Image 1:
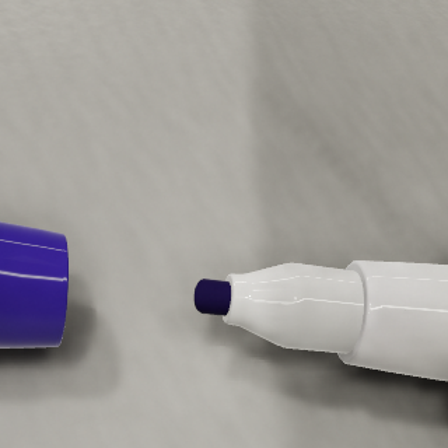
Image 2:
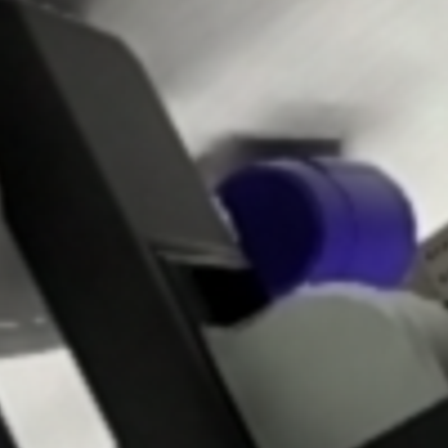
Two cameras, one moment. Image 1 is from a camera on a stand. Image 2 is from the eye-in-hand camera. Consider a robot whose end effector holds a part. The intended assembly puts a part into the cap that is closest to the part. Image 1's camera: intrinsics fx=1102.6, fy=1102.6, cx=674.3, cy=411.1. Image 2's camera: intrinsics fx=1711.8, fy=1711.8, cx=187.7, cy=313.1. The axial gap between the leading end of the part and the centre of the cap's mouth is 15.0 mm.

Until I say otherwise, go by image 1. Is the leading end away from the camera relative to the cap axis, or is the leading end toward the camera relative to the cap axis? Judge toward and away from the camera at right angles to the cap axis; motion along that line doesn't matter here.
Toward
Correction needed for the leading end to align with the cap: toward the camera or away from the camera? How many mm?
Away, 3.3 mm
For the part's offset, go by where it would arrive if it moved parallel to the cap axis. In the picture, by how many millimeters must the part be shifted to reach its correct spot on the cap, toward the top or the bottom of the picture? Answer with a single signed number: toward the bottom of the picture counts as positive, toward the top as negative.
+1.0 mm
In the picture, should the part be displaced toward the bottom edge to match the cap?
Yes
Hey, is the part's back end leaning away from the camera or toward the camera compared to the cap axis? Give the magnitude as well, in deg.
0°
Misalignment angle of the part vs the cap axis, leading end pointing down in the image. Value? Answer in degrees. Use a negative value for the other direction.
-1
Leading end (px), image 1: x=192, y=294
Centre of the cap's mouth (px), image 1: x=61, y=290
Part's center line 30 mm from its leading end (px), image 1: x=406, y=318
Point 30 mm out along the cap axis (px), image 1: x=298, y=311
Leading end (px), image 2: x=231, y=252
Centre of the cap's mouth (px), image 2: x=261, y=231
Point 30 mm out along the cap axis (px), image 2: x=142, y=227
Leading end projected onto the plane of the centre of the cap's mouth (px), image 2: x=284, y=253
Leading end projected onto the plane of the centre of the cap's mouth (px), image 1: x=64, y=283
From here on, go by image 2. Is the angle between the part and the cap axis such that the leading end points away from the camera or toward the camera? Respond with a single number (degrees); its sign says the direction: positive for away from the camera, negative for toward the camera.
1
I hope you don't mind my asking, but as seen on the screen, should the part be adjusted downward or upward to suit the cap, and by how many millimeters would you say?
Upward, 2.2 mm
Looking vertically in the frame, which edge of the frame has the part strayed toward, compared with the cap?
The bottom edge
